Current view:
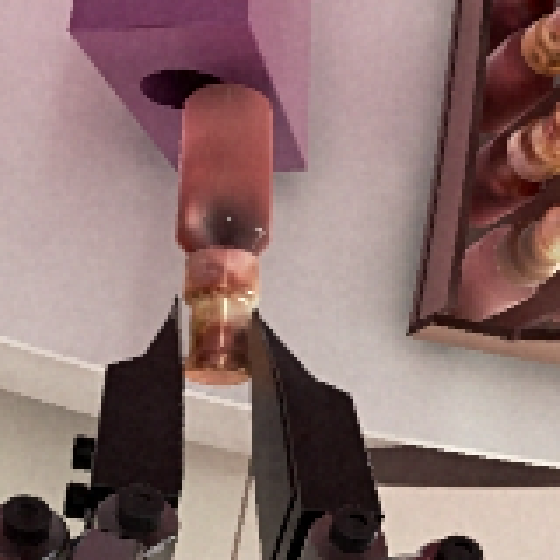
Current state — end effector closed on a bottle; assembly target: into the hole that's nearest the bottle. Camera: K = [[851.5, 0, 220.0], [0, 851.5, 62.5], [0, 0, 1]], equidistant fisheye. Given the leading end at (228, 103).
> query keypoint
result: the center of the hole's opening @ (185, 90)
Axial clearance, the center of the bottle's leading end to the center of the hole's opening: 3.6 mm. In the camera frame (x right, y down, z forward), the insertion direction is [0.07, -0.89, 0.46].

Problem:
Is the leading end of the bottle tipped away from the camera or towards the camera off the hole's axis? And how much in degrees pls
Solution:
8° away
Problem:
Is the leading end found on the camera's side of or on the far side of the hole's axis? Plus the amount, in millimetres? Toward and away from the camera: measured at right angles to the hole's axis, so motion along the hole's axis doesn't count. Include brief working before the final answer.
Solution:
Leading end at (228, 103), hole at (185, 90)
Gap along the axis ≈ 3.6 mm
Pushed straight in, it lands at (229, 88)
Its miss has a component of 5.0 px towards the camera
Scale that way ≈ 1.99 px/mm
Offset = 5.0 / 1.99 = 2.5 mm
Answer: 2.5 mm to the camera's side
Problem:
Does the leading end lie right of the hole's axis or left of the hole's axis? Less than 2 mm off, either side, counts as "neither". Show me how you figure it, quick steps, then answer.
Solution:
Leading end at (228, 103), hole at (185, 90)
Gap along the axis ≈ 3.6 mm
Pushed straight in, it lands at (229, 88)
Its miss has a component of 43.4 px right
Scale that way ≈ 4.65 px/mm
Offset = 43.4 / 4.65 = 9.3 mm
Answer: right
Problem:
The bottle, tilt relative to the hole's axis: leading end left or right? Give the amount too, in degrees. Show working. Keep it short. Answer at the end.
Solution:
Leading end at (228, 103)
50 mm back along its center line: (219, 332)
If it were straight, that would be at (212, 339)
The difference has a component of 5.7 px right
At about 5.31 px/mm, that's 5.7 / 5.31 = 1.1 mm
Its tail end leans asin(1.1 / 50) = 1° that way, so its leading end points left
Answer: 1° left
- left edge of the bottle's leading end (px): (184, 101)
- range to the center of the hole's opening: 18.4 cm
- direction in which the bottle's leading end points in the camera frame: [0.04, -0.82, 0.57]
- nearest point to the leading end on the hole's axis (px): (184, 105)
